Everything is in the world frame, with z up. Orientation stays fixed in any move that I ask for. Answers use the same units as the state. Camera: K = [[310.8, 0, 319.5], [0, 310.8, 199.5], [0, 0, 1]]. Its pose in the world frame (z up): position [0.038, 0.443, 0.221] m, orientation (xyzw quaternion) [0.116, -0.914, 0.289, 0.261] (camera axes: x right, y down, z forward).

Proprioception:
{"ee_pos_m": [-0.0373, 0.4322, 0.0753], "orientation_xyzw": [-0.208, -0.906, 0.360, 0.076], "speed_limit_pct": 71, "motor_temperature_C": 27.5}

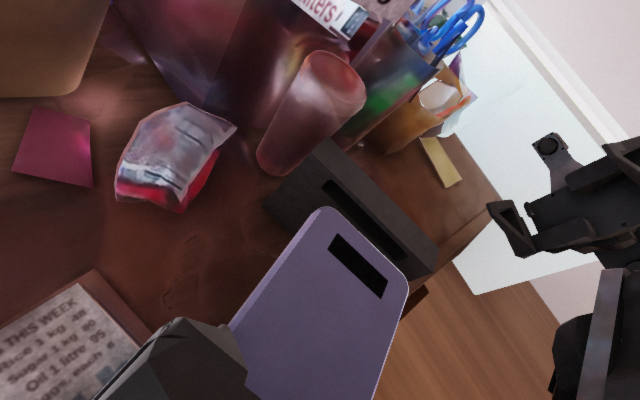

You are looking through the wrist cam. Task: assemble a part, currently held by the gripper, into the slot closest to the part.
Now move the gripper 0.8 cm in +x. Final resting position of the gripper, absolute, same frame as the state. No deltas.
[-0.0293, 0.4322, 0.0753]

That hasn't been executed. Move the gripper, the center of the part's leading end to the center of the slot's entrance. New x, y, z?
[-0.0469, 0.4060, 0.0639]
